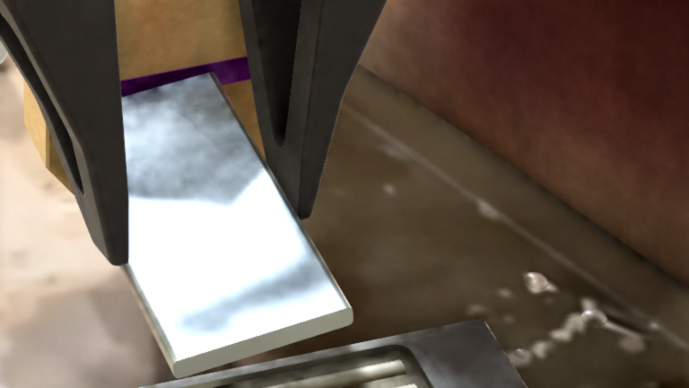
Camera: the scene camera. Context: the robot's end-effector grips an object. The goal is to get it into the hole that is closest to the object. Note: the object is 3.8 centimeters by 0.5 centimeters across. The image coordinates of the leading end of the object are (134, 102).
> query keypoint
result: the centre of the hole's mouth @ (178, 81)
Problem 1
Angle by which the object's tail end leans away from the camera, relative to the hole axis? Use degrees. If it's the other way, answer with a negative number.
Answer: -1

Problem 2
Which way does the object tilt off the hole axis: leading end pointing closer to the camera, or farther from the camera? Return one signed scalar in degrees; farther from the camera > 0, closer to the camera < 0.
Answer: 1

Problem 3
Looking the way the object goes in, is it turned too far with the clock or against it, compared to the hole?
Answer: Against it

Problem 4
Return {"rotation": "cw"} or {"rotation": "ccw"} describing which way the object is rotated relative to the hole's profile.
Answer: {"rotation": "ccw"}

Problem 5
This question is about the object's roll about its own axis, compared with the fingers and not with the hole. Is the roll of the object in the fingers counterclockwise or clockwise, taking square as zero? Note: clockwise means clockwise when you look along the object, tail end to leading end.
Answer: counterclockwise
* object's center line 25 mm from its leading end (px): (172, 172)
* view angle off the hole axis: 43°
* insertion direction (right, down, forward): [-0.38, -0.63, 0.68]
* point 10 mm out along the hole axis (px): (194, 109)

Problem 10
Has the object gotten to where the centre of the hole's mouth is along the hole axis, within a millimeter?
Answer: yes
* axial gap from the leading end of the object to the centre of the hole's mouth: 0.3 mm
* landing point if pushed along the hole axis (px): (133, 101)
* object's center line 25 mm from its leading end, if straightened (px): (172, 174)
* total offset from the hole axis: 10.9 mm
